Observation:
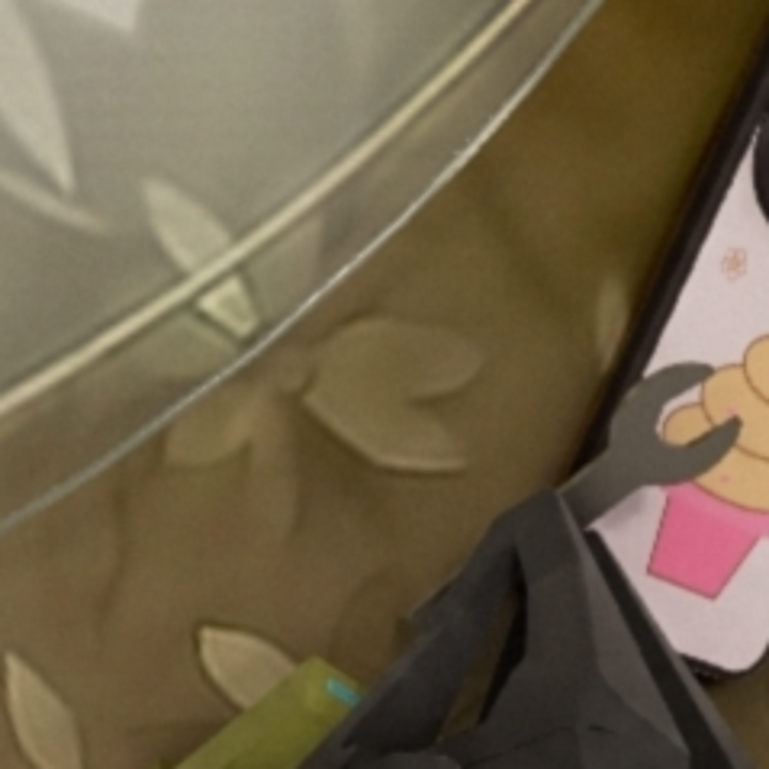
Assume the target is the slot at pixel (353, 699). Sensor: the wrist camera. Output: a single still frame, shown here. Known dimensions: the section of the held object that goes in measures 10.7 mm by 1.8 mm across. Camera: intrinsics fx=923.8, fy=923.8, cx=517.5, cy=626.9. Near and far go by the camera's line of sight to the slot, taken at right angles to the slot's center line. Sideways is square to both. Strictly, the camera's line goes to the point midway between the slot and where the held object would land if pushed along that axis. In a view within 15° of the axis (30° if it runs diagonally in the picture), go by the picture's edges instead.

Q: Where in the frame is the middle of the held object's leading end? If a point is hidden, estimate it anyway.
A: (416, 631)

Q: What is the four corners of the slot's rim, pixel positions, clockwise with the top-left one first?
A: (332, 680), (375, 709), (374, 718), (330, 690)

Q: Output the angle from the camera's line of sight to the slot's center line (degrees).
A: 54°

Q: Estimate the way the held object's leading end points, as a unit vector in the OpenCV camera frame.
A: [-0.76, 0.57, 0.32]

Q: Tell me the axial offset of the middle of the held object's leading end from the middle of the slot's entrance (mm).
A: 14.3 mm

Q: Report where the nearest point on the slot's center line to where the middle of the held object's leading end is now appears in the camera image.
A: (400, 663)

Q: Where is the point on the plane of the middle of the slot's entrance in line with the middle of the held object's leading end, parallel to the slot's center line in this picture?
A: (371, 666)

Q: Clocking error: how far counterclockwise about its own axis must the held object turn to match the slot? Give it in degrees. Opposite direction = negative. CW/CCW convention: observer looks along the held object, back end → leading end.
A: -9

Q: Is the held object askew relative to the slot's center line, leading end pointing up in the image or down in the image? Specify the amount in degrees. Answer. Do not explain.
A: 0°

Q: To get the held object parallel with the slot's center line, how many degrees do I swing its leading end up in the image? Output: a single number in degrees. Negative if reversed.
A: 0

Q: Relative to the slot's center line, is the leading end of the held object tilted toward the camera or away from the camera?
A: toward

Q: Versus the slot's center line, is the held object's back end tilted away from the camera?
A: yes

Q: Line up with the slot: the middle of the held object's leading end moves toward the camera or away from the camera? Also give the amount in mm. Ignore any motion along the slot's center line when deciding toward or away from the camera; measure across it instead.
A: toward, 12.5 mm

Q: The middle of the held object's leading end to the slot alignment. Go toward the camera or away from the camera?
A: toward
